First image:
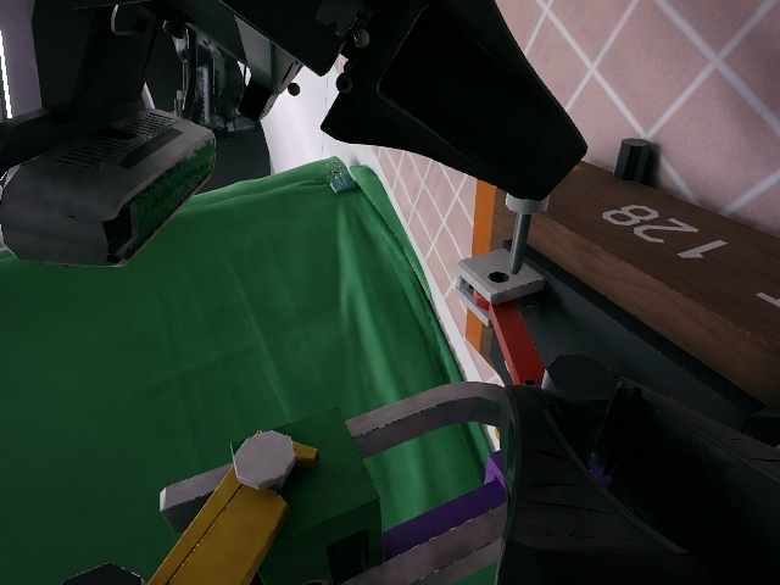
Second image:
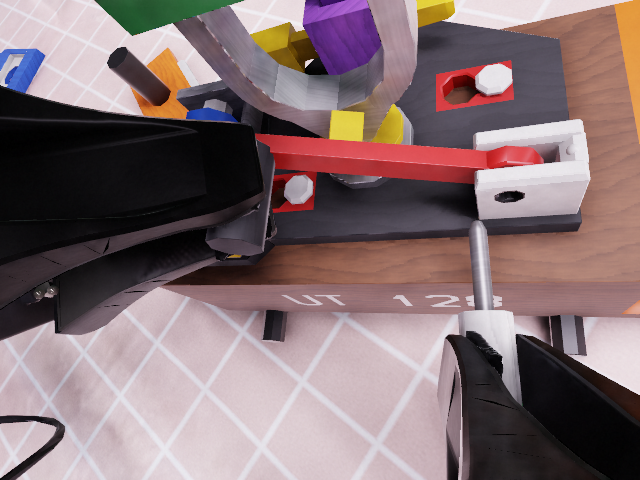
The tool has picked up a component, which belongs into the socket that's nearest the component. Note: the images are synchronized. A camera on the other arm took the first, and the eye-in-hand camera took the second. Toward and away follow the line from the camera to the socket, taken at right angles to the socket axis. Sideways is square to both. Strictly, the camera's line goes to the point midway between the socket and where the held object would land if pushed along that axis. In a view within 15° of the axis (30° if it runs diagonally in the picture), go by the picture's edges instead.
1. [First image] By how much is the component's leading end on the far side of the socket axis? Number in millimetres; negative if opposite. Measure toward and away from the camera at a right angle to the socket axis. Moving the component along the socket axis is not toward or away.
-7

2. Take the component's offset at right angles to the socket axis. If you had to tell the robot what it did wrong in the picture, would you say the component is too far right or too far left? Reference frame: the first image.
I'd say it's too far right.

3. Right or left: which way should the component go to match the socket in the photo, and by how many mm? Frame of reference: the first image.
Left, 6 mm

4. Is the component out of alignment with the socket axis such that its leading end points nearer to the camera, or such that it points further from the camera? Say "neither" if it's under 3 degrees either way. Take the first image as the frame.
Nearer

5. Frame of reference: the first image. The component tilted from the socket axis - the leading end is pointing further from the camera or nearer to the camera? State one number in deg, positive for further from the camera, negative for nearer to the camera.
-5
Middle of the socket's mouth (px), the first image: [498, 277]
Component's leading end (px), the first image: [513, 273]
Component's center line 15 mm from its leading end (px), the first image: [520, 236]
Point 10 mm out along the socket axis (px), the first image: [501, 256]
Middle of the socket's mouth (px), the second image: [509, 196]
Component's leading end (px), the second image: [476, 221]
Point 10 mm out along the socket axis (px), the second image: [511, 229]
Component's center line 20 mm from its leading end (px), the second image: [482, 290]
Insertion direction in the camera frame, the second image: [0.09, -0.94, 0.32]
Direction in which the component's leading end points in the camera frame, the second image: [0.02, -0.96, 0.27]
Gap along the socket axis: 7 mm
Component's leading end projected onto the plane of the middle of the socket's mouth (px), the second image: [475, 198]
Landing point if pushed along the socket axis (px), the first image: [511, 288]
